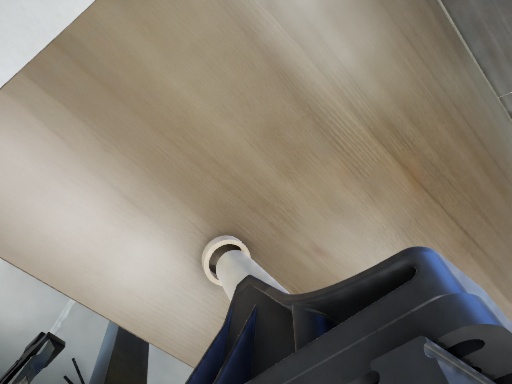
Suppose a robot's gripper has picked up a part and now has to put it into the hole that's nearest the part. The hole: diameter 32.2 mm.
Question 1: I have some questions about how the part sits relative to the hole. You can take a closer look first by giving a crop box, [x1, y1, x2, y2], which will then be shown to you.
[180, 230, 280, 330]
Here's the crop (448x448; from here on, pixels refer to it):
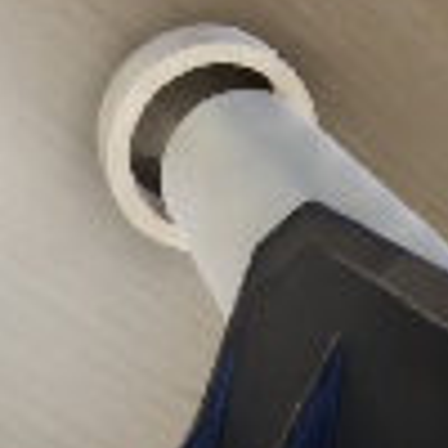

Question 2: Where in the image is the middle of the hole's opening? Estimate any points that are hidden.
x=215, y=147

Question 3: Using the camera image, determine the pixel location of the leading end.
x=240, y=168

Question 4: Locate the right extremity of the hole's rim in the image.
x=299, y=138

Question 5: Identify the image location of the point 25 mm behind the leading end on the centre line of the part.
x=277, y=216

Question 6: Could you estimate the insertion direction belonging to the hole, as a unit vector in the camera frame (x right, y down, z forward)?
[-0.32, -0.09, 0.94]

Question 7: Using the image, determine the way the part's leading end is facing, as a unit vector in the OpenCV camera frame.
[-0.31, -0.04, 0.95]

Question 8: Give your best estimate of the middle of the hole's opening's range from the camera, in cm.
24.0 cm

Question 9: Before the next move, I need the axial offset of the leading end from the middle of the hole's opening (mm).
11.5 mm

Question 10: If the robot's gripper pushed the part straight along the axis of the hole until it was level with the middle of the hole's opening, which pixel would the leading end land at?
x=225, y=147

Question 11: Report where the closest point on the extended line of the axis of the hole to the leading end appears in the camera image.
x=230, y=168

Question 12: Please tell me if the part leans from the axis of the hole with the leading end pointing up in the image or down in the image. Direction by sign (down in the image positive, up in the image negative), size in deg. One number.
+2
